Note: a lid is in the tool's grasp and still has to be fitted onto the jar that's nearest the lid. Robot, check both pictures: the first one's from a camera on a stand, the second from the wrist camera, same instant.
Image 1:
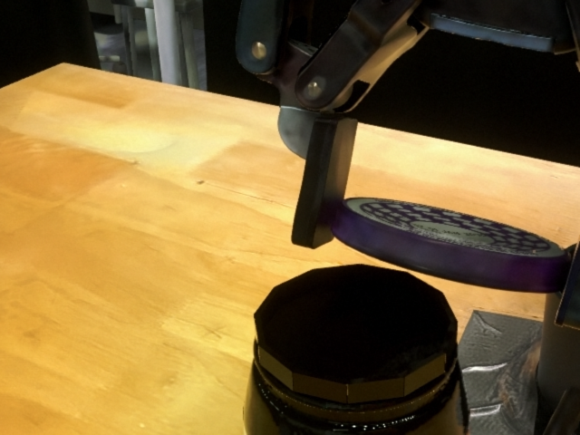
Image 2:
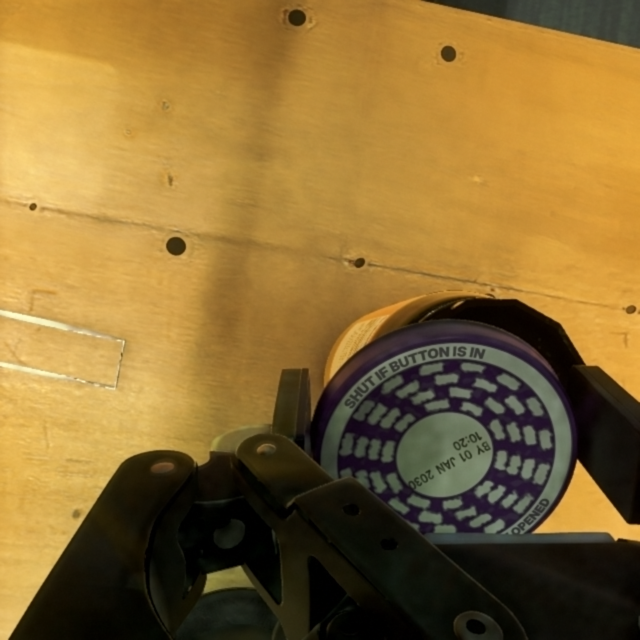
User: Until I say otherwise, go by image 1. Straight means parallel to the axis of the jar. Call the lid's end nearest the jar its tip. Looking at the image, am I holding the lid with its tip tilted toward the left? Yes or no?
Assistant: Yes
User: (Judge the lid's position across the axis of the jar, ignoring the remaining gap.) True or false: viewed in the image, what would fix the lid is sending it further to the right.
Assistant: False
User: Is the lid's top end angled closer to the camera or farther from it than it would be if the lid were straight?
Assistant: It's angled farther from the camera.
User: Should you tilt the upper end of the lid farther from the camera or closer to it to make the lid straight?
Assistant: closer
